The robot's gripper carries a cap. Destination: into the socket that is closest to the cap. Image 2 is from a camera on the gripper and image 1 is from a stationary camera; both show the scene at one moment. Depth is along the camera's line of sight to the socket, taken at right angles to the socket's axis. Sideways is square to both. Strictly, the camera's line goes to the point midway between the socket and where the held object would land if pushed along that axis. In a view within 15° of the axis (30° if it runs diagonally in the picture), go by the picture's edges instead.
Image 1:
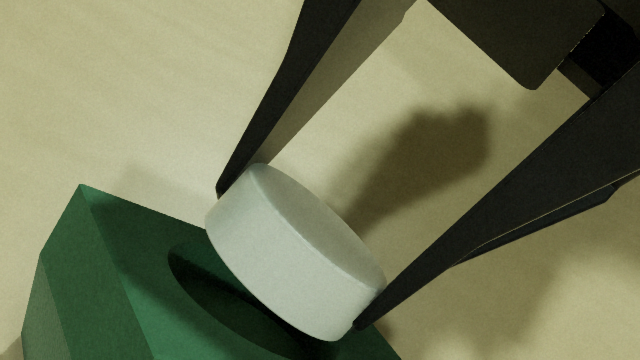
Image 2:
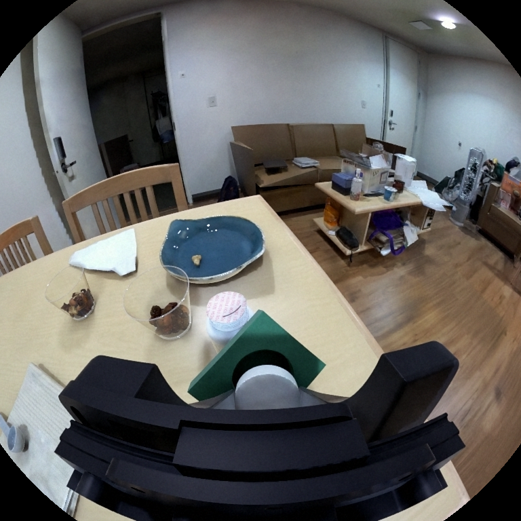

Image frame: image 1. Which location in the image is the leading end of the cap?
(274, 273)

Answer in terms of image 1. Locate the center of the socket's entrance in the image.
(255, 299)

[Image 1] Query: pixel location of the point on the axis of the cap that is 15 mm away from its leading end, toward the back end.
(315, 229)

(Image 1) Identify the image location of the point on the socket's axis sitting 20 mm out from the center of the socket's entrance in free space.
(300, 229)

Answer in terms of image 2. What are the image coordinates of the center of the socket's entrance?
(263, 379)

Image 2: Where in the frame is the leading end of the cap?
(266, 392)

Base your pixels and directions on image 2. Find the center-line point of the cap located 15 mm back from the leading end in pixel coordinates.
(267, 401)

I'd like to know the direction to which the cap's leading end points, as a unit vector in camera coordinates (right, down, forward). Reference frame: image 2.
[0.00, 0.14, 0.99]

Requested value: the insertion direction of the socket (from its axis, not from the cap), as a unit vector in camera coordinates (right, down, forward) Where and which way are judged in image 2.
[-0.17, 0.17, 0.97]

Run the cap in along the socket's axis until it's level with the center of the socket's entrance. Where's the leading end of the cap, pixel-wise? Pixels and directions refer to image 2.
(265, 389)

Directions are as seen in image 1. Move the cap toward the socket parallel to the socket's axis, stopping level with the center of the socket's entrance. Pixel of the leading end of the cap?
(264, 290)

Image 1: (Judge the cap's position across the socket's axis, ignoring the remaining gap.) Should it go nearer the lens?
Yes

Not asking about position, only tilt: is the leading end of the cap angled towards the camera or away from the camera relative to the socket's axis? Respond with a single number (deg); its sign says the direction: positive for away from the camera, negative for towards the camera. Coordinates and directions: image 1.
0

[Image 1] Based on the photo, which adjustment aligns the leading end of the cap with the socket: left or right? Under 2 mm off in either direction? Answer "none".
none

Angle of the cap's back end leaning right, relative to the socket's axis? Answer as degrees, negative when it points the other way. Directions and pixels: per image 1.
10

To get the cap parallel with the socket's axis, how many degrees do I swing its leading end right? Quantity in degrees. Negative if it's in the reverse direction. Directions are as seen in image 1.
10
